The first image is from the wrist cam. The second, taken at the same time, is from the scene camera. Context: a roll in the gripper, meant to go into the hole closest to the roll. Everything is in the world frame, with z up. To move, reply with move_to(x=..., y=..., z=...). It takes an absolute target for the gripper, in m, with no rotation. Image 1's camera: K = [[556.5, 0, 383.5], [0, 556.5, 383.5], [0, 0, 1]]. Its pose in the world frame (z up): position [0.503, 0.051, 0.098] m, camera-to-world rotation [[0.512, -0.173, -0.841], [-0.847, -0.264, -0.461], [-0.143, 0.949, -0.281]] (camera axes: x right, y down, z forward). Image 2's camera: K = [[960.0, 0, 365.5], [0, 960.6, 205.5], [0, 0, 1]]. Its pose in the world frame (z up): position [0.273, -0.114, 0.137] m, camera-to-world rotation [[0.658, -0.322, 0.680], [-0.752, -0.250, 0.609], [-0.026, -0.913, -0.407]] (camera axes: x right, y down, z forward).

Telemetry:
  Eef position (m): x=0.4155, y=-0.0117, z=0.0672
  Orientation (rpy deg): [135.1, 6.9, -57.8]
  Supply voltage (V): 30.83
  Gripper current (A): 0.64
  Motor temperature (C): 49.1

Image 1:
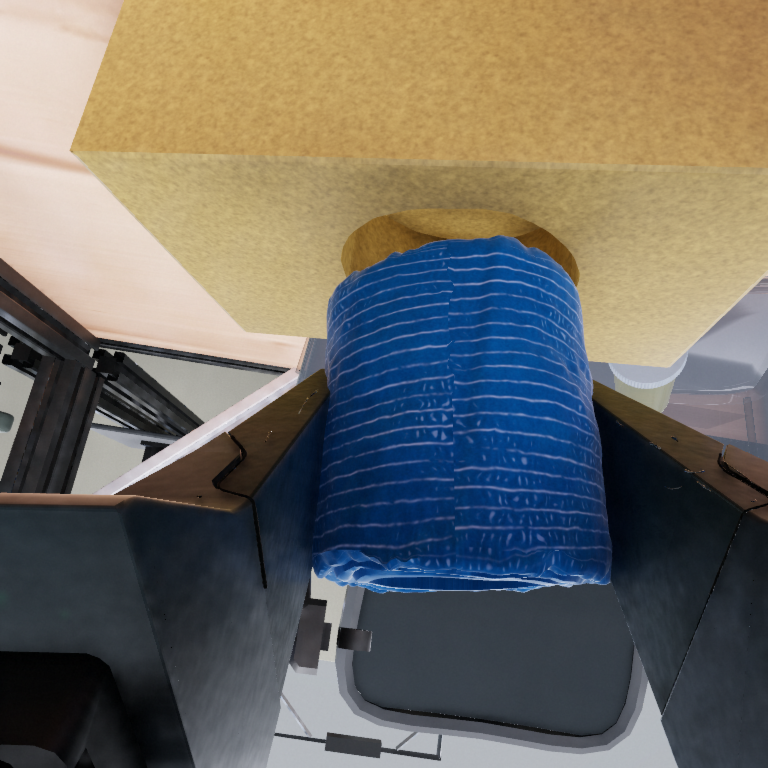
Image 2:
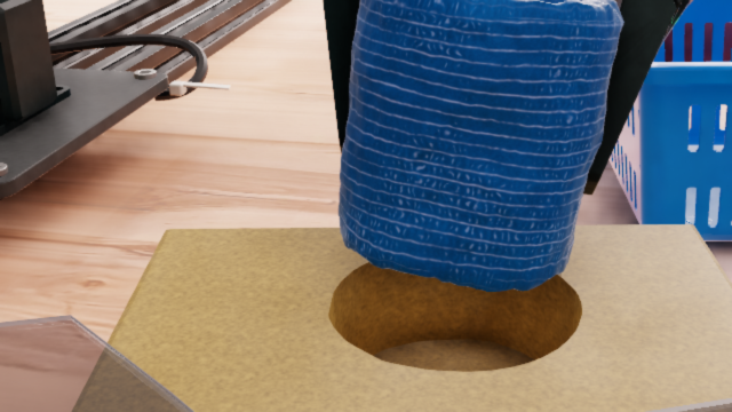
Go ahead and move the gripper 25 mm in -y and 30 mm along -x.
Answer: move_to(x=0.3855, y=-0.0367, z=0.0672)
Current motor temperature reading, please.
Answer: 49.1 C
